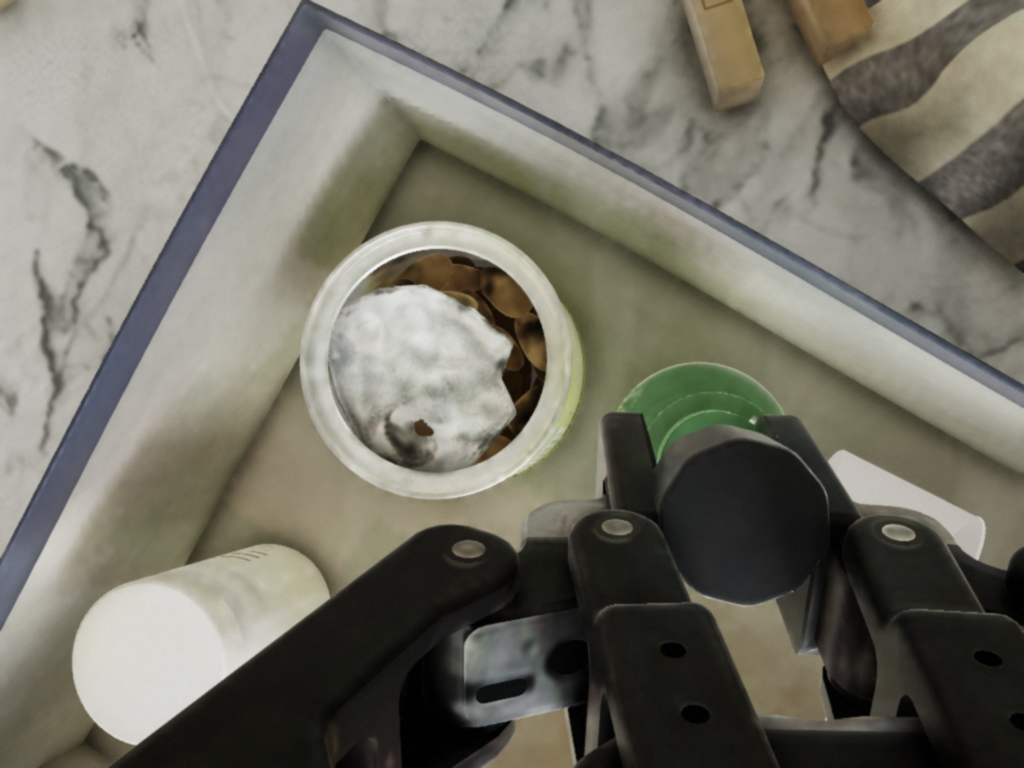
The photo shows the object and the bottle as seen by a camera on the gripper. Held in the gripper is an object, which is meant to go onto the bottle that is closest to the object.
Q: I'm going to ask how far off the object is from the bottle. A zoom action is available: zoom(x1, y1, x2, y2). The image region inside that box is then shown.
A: zoom(560, 310, 870, 620)
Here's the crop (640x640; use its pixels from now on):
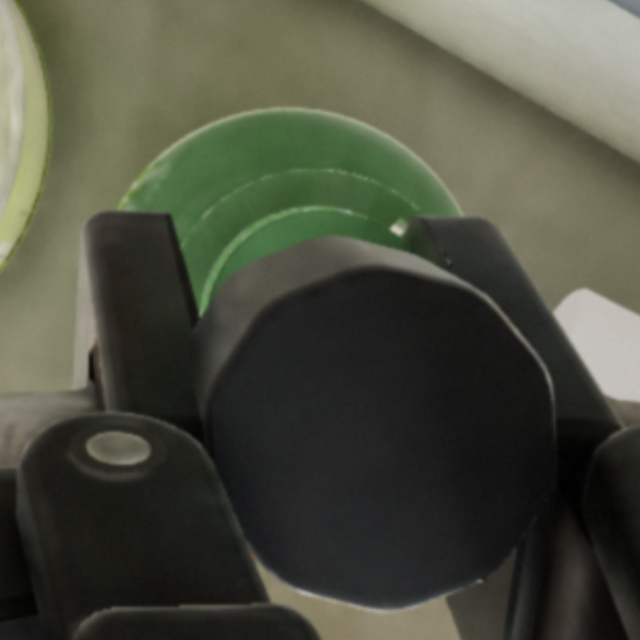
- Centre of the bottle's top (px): (323, 327)
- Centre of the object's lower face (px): (336, 394)
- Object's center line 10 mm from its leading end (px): (365, 427)
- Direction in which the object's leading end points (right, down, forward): [0.02, -0.10, 0.99]

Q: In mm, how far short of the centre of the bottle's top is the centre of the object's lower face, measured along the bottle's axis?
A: Can't tell exactly when looking along the axis: roughly 19 to 38 mm. A look from the side would settle it.
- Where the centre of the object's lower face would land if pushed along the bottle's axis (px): (315, 367)

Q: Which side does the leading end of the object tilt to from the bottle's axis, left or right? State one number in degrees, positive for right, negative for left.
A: -7

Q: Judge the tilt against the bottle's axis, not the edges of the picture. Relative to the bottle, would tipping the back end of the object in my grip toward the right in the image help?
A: No

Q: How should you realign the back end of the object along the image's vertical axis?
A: Tilt it up

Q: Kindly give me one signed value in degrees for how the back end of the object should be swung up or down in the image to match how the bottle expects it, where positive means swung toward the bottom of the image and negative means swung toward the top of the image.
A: -8°

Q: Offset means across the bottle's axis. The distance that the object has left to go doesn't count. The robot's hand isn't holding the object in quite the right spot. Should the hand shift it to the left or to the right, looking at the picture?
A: It should shift it to the right.

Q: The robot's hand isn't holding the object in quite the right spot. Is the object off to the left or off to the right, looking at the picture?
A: It's off to the left.

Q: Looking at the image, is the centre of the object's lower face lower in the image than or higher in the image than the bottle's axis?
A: Lower

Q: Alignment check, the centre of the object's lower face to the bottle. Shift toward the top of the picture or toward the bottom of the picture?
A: Up
